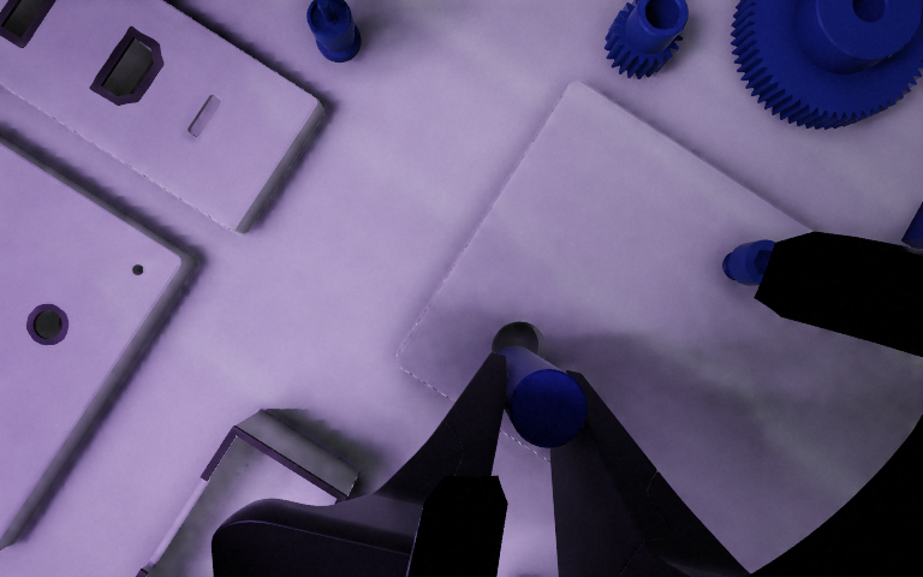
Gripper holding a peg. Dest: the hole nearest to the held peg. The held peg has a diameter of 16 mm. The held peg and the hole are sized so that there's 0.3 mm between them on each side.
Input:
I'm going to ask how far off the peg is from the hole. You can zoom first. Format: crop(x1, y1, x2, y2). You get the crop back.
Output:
crop(430, 270, 610, 450)
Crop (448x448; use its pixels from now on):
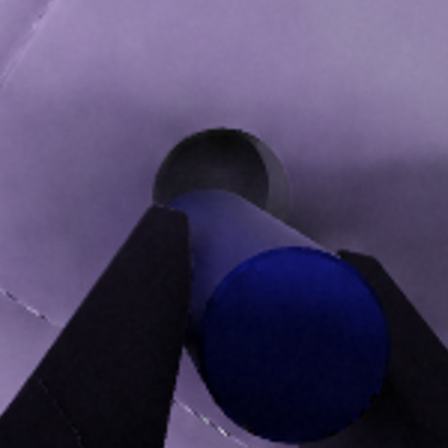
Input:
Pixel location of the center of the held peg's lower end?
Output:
(208, 254)
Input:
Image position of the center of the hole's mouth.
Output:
(222, 197)
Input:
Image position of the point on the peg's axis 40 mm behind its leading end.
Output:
(273, 323)
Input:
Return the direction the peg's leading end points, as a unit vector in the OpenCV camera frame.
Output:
[-0.04, 0.02, 1.00]
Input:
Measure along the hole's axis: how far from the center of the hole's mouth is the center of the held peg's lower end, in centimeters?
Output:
Can't tell exactly when looking along the axis: about 0.00 to 0.90 cm. A side view would settle it.
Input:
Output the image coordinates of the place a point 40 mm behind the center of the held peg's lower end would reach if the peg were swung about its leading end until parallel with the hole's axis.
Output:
(269, 322)
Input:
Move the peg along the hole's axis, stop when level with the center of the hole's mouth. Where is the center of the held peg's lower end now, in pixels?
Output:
(206, 252)
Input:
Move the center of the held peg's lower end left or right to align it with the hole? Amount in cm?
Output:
right, 0.20 cm
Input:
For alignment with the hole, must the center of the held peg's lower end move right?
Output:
yes
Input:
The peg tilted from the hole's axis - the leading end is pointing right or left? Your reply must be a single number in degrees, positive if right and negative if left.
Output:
-1
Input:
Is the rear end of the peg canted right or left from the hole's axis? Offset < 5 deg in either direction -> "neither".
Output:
neither
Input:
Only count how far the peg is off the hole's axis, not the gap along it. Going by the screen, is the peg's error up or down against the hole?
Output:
The error is down on the screen.
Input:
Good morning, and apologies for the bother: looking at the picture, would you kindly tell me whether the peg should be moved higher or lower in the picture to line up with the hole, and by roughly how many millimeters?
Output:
Higher, by 6.7 mm
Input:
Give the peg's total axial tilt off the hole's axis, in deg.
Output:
1 deg
